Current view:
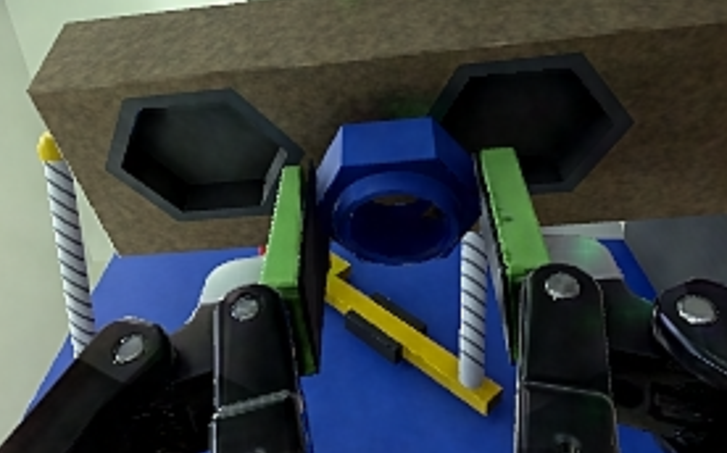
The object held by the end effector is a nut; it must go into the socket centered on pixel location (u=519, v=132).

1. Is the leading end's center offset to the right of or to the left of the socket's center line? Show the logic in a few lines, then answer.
Leading end at x=394, y=172, socket at x=519, y=132
Gap along the axis ≈ 10.8 mm
Pushed straight in, it lands at x=392, y=138
Its miss has a component of 126.7 px to the left
Scale that way ≈ 4.15 px/mm
Offset = 126.7 / 4.15 = 30.5 mm
Answer: Left
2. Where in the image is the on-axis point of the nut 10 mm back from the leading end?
x=396, y=207
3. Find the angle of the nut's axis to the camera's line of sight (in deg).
49
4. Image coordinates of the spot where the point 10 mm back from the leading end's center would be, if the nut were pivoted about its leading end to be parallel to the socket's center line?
x=396, y=207
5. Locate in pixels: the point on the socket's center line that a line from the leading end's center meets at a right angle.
x=529, y=167
